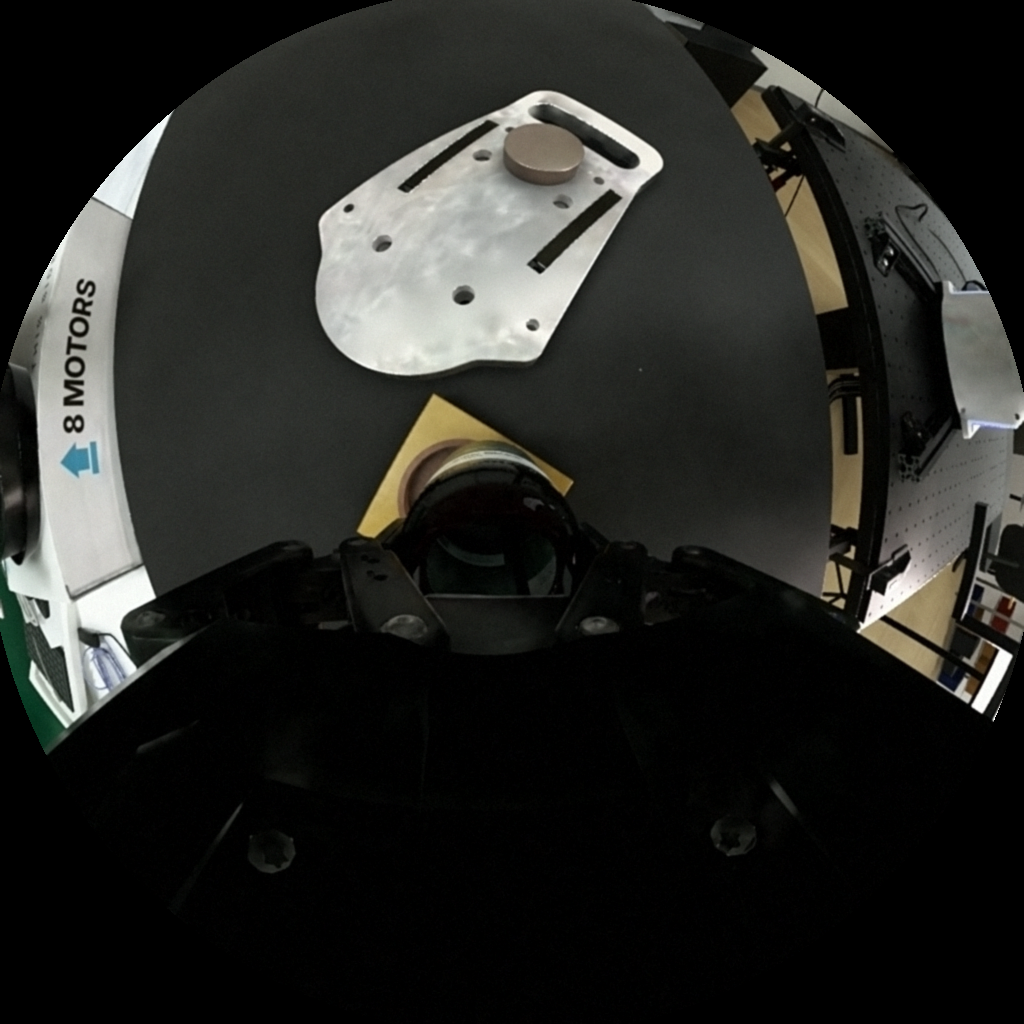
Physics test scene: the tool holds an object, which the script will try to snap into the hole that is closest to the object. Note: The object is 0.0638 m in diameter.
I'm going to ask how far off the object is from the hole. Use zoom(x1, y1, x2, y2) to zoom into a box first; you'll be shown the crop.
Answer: zoom(350, 370, 610, 630)
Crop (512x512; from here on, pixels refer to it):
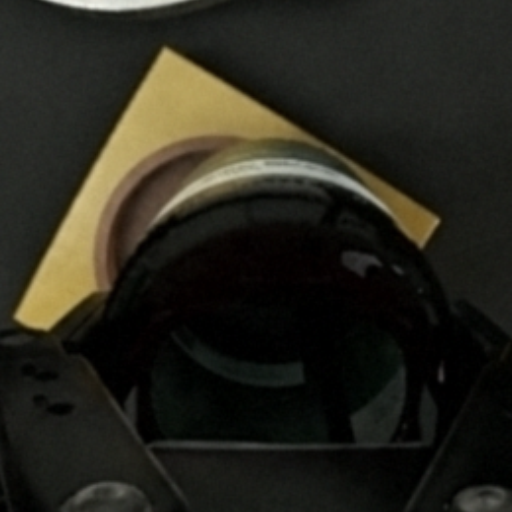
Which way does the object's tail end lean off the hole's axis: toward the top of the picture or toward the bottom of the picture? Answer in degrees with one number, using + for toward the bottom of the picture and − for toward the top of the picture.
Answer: 5
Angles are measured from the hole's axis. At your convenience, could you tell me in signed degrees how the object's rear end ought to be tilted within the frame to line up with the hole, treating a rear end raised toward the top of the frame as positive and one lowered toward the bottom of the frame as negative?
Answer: +5°
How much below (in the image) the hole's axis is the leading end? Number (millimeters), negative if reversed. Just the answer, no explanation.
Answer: -5.2
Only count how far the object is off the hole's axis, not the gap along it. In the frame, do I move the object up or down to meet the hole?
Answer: down
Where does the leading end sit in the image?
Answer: (273, 247)
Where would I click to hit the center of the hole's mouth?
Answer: (216, 262)
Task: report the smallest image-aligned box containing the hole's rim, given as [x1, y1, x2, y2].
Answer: [106, 148, 329, 369]
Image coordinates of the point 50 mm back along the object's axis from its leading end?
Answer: (275, 301)
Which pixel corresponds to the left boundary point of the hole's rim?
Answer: (106, 264)
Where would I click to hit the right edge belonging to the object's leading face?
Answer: (377, 245)
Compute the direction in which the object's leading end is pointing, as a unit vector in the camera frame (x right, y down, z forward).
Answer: [-0.07, -0.29, 0.96]
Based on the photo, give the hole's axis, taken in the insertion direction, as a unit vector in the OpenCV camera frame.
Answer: [-0.07, -0.21, 0.98]
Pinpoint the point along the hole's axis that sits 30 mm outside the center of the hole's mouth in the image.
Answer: (207, 284)
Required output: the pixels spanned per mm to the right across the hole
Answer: 3.4
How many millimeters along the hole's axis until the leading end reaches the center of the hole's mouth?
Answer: Can't tell exactly when looking along the axis: roughly 0 to 17 mm. A look from the side would help.
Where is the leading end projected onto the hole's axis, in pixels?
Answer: (215, 265)
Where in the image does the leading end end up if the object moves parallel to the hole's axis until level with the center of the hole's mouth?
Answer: (273, 244)
